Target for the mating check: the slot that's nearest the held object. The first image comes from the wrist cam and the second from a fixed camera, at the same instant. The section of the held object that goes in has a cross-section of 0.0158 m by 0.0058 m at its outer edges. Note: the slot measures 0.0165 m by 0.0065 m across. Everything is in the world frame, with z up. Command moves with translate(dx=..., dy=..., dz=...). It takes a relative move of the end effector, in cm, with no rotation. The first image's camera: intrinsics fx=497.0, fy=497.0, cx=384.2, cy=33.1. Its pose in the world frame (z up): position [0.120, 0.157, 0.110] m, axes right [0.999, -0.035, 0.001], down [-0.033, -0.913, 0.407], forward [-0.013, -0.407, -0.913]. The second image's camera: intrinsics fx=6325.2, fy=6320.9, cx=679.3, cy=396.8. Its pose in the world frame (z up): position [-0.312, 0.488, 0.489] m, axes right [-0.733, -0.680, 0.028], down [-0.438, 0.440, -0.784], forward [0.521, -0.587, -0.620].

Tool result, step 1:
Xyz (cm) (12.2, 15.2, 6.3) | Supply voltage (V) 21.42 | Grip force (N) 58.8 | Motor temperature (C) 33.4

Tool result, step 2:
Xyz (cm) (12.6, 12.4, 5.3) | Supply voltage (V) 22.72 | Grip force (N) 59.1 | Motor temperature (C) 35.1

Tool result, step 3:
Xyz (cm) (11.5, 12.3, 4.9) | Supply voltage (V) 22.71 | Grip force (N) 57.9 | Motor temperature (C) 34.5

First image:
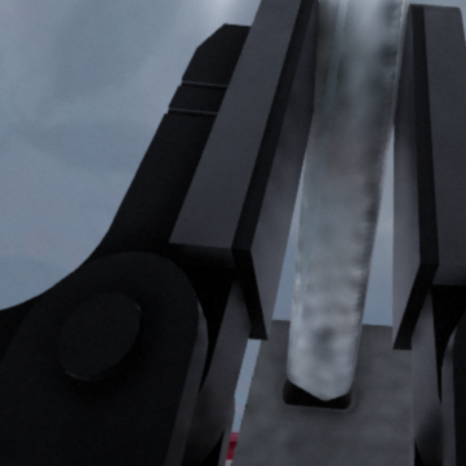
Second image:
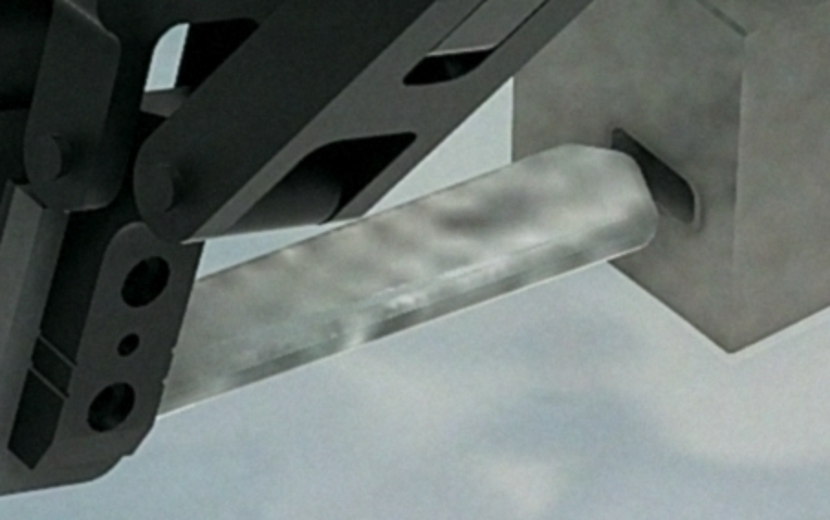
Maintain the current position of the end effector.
translate(dx=0.0, dy=0.0, dz=0.0)
